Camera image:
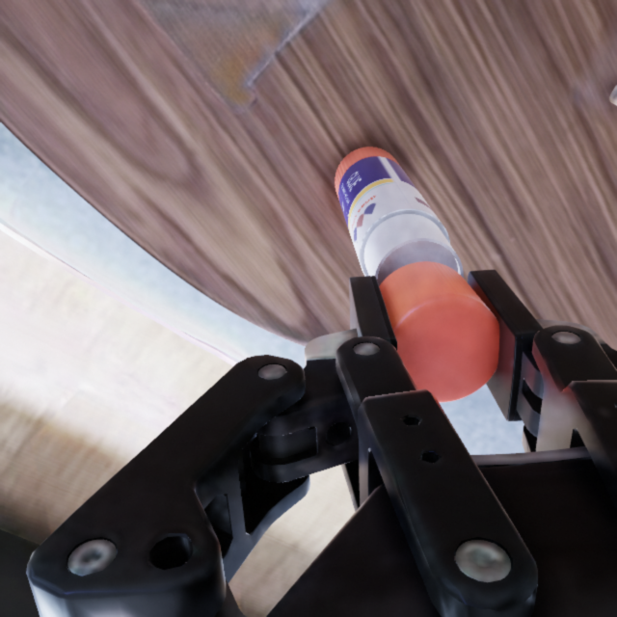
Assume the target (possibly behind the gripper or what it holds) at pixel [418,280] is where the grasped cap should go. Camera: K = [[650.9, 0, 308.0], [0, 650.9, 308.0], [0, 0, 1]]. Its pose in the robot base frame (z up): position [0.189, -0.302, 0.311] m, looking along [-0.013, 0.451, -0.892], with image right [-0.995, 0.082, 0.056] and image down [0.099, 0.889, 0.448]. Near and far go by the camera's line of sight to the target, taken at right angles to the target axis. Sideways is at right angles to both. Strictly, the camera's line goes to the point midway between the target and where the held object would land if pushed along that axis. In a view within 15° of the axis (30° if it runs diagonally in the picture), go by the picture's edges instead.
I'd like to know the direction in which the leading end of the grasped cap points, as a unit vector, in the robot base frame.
[0.00, 0.10, -0.99]
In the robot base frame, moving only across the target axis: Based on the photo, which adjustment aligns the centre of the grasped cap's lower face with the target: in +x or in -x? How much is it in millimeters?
-x, 0.6 mm
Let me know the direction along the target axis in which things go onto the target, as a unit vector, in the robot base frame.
[0.00, 0.00, -1.00]
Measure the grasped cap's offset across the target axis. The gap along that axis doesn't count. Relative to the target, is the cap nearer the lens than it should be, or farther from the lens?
Farther
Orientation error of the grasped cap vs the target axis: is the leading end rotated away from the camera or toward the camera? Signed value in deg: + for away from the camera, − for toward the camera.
5
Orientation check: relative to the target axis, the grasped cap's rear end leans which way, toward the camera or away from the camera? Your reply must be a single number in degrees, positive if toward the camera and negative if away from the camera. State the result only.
5
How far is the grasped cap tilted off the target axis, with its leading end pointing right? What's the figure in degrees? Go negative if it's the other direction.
-2
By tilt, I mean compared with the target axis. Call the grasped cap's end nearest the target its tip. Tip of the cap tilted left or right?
Left
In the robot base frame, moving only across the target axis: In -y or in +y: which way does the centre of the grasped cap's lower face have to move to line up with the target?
-y
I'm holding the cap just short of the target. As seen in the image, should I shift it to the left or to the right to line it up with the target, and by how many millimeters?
To the right, 2.8 mm
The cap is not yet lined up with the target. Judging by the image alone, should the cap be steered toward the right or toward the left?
Toward the right
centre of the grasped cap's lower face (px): [421, 310]
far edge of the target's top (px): [435, 315]
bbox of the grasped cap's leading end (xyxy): [370, 261, 472, 358]
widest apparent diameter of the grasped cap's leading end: 105 px
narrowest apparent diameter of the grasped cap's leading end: 94 px
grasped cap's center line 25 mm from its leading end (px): [445, 351]
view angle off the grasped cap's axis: 24 deg
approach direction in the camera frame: [-0.06, -0.45, 0.89]
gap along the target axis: 6.2 mm
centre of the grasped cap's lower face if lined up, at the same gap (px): [423, 290]
